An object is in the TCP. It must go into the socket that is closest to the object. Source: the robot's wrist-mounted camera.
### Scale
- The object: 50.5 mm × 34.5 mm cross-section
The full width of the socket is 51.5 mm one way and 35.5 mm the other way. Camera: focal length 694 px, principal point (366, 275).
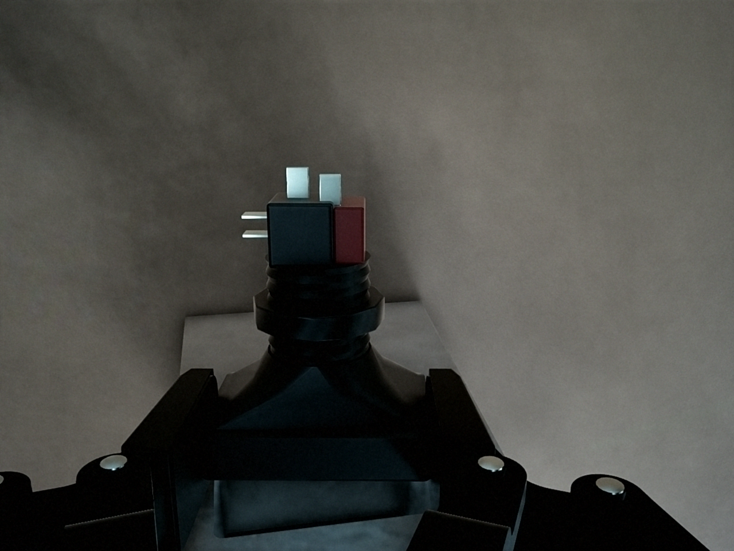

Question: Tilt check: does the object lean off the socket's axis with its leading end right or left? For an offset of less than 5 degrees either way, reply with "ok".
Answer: ok
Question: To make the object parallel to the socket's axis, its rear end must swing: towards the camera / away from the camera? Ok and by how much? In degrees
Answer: towards, 11 degrees
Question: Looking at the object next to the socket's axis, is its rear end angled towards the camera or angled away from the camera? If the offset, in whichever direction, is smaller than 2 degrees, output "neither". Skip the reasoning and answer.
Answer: away
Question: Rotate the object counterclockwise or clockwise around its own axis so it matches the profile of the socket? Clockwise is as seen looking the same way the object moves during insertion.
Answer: counterclockwise
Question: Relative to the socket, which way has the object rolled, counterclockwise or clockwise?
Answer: clockwise
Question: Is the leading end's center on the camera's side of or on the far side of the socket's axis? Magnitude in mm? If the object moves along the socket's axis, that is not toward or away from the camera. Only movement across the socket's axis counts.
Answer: camera's side, 0.4 mm
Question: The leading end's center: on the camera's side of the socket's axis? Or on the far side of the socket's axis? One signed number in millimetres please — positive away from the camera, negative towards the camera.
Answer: -0.4
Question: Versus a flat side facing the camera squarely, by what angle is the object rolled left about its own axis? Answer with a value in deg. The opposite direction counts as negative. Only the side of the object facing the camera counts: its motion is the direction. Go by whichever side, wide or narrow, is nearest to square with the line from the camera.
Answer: 5
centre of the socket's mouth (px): (322, 469)
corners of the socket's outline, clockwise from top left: (214, 433), (408, 414), (445, 510), (213, 539)
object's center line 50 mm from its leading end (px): (317, 235)
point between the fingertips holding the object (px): (322, 405)
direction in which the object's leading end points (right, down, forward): [0.00, 0.96, 0.26]
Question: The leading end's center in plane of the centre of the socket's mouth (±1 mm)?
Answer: no
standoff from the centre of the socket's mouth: 8.6 mm
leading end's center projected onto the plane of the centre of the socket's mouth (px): (321, 470)
